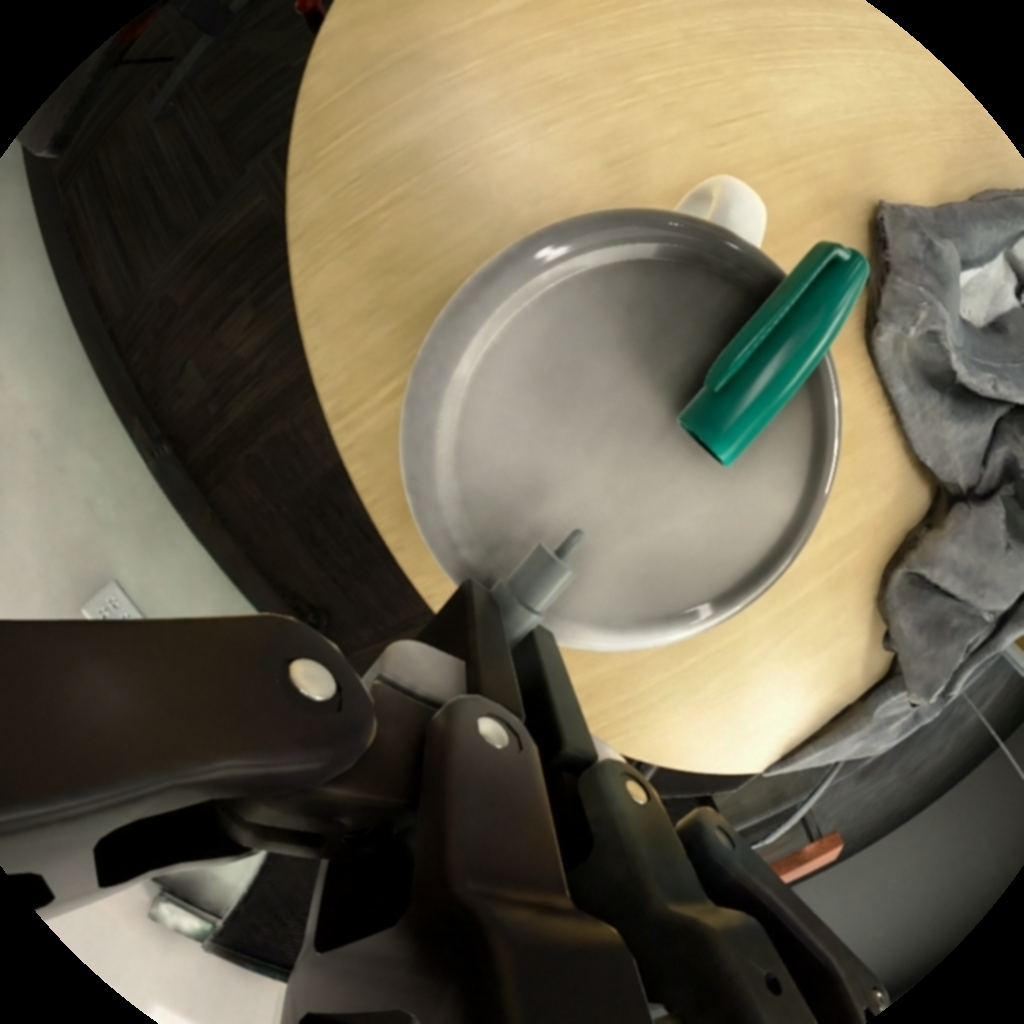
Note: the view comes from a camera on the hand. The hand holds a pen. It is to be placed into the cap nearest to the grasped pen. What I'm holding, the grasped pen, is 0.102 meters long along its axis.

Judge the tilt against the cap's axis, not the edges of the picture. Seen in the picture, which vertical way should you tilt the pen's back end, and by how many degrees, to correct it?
Up, 4°
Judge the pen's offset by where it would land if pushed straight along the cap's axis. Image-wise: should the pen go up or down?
Down
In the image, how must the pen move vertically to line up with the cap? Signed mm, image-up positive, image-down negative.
-4.8 mm
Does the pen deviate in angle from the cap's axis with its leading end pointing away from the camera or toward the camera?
Away
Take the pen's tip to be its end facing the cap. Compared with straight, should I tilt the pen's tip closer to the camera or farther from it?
Closer to the camera.
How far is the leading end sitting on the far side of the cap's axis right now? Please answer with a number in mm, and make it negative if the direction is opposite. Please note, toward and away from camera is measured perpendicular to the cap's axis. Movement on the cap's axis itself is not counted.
-0.3
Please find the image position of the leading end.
(582, 530)
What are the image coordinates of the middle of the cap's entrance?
(701, 443)
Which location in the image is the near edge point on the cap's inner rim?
(704, 442)
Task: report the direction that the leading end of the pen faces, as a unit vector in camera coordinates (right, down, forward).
[0.63, -0.76, -0.15]
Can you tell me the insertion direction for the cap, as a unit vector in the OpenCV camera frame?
[0.63, -0.71, -0.33]
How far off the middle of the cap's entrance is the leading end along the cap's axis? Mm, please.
26.4 mm
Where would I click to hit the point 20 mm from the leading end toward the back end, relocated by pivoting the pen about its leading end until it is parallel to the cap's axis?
(514, 599)
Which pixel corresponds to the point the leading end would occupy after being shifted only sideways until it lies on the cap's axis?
(601, 548)
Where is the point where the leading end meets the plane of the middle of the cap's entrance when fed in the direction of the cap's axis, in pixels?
(682, 424)
